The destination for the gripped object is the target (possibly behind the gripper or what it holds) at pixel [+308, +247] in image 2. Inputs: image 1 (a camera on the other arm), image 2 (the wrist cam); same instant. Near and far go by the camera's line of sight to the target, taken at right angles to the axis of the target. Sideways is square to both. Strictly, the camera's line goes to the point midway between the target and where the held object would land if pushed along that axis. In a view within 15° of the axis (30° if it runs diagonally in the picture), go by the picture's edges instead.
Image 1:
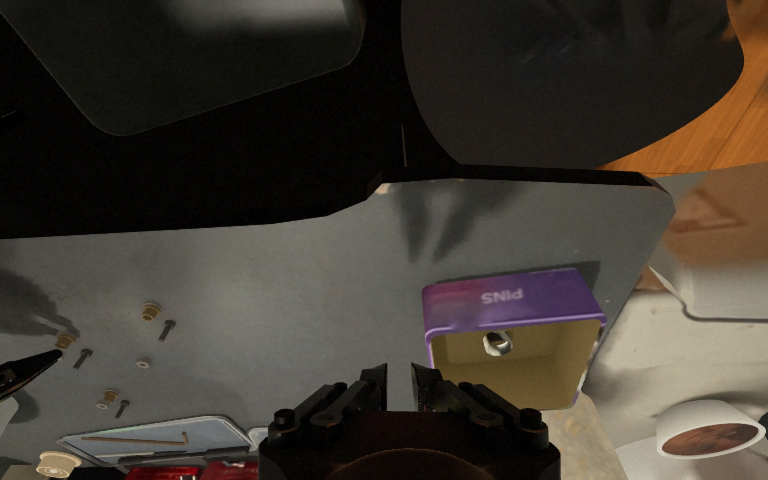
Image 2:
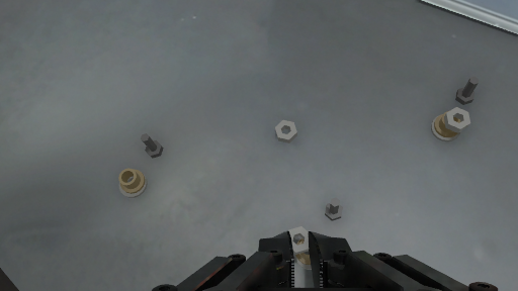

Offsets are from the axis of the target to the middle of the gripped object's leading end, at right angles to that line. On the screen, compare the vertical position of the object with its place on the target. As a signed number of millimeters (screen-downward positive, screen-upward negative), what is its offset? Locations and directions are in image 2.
-1.5 mm

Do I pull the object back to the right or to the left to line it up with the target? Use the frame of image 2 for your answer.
right

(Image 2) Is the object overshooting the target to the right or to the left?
left

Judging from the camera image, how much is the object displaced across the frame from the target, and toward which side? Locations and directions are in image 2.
4.7 mm toward the left
